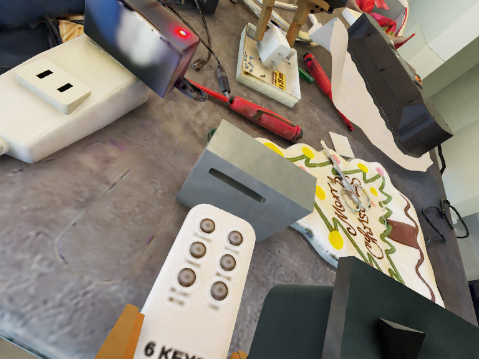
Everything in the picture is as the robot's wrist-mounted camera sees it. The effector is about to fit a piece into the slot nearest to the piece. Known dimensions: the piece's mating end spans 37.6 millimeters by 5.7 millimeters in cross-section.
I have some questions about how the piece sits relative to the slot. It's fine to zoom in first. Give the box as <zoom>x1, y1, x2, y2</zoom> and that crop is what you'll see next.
<zoom>110, 99, 370, 359</zoom>
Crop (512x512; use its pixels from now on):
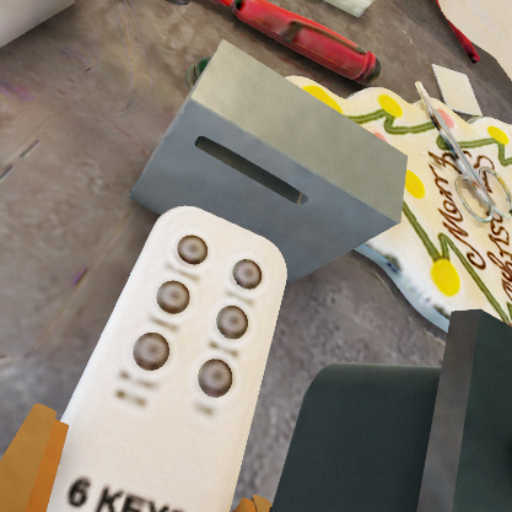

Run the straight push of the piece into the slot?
Not yet. Roll the piece 7° clockwise, as seen from its tail end. Then guide it straight in.
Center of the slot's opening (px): (252, 171)
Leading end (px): (230, 225)
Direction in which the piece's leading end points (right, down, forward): [0.26, -0.73, 0.63]
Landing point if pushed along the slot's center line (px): (251, 170)
